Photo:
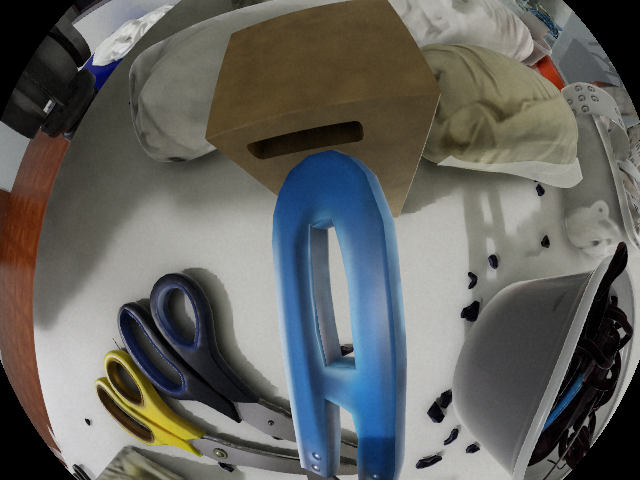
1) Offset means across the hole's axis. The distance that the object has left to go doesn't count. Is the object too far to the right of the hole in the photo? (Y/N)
Y
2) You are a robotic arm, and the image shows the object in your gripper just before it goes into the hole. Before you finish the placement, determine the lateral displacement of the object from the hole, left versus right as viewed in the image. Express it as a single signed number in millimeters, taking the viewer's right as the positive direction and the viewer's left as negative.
+3 mm
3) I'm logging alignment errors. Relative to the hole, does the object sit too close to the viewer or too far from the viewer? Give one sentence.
It sits too close to the viewer.
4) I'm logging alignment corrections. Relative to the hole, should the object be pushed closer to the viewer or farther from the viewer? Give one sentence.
It should be pushed farther from the viewer.
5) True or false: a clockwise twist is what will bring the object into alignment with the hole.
True
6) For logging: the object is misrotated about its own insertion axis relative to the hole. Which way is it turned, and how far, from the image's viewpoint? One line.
counterclockwise 24 degrees
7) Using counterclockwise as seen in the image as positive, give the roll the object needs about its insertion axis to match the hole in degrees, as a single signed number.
-24
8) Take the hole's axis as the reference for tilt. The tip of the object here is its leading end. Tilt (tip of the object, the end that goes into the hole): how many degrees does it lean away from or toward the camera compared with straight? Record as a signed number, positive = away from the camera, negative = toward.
-3°
